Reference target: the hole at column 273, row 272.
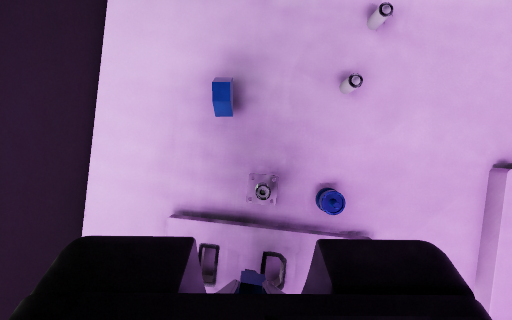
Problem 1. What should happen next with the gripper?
Turn the held block 4 degrees counterclockwise, as seen from its rear end. Move the held block 13.4 mm right and 1.4 mm towards the camera. Then slide it straight in.
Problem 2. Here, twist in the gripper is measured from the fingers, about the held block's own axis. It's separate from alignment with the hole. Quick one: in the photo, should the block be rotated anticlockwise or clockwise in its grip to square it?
It should be rotated anticlockwise in its grip.
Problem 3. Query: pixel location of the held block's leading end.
x=249, y=285
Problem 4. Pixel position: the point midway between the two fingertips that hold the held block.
x=248, y=287
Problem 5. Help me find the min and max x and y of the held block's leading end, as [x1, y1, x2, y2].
[239, 268, 258, 301]
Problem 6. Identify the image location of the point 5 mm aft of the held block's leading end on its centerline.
x=249, y=289
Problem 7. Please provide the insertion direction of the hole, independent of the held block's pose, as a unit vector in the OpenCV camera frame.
[-0.01, -0.02, 1.00]
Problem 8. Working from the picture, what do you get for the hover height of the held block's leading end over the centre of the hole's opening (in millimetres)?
12.2 mm
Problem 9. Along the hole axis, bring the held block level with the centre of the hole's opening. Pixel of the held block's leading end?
x=249, y=276
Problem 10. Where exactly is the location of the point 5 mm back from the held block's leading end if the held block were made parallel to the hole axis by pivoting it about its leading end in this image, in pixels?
x=249, y=289
